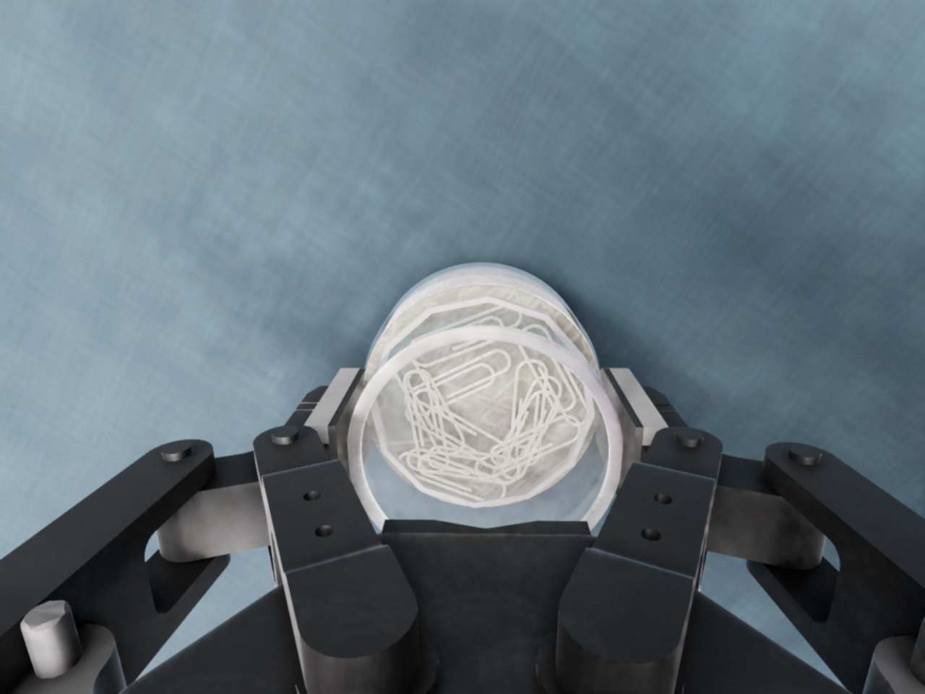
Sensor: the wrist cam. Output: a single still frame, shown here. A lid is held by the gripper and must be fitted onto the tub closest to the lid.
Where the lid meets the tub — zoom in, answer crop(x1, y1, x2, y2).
crop(310, 230, 730, 650)
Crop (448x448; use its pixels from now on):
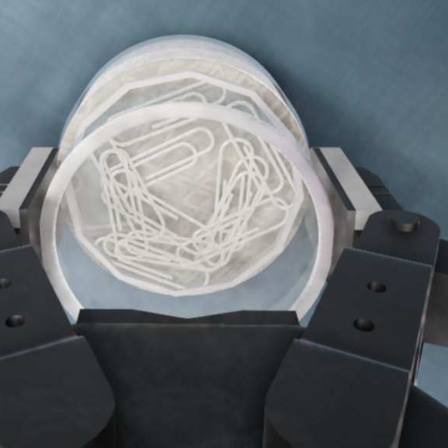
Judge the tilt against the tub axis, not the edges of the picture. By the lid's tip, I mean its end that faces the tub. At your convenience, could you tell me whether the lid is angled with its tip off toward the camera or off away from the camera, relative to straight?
Toward
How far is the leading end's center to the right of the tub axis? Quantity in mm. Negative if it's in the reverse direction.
0.4
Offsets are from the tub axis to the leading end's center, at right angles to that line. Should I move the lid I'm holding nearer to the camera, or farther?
I should move it nearer.
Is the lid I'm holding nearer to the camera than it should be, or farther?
It's farther than it should be.
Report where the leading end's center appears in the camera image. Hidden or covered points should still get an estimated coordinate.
(185, 218)
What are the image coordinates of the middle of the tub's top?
(183, 189)
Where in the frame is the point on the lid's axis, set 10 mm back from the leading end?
(185, 240)
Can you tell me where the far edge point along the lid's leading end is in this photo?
(188, 333)
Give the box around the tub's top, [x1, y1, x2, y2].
[63, 71, 303, 296]
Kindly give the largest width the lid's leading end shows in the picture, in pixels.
271
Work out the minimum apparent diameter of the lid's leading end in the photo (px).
244
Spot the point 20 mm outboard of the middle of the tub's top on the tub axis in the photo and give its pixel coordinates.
(183, 228)
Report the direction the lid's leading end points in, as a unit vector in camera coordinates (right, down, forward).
[0.03, -0.31, 0.95]
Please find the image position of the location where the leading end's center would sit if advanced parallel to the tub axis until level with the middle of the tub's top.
(185, 215)
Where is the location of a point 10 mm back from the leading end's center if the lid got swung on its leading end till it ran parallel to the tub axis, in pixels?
(186, 239)
